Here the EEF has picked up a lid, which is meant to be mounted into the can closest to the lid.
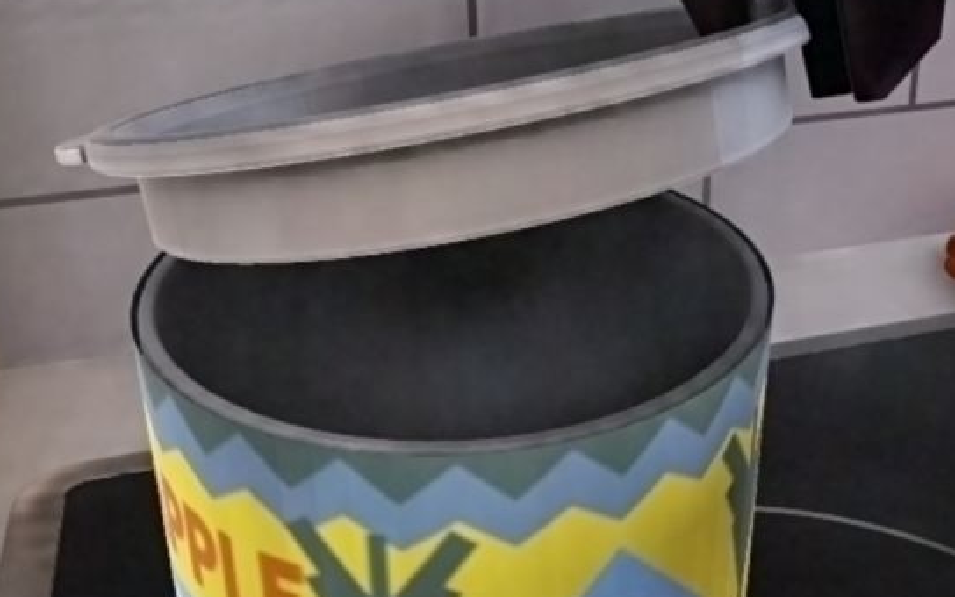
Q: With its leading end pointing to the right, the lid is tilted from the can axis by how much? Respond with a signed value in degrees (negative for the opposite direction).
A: +9
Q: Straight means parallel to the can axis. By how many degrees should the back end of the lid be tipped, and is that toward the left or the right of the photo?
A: 9°, toward the right.
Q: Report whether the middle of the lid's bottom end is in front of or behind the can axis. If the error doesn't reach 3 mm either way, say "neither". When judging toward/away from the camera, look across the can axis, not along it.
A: In front
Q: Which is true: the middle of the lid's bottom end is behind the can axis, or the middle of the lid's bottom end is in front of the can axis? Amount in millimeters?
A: In front, 4.7 mm
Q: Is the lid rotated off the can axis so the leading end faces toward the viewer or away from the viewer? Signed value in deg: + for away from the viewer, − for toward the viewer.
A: -12
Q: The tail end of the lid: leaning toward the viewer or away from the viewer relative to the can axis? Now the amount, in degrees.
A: Away, 12°
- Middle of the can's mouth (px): x=458, y=267
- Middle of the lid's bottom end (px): x=475, y=166
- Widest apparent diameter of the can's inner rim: 600 px
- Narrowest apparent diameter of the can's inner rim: 274 px
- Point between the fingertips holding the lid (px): x=785, y=22
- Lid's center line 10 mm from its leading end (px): x=455, y=59
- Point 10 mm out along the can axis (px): x=455, y=175
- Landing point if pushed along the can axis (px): x=478, y=288
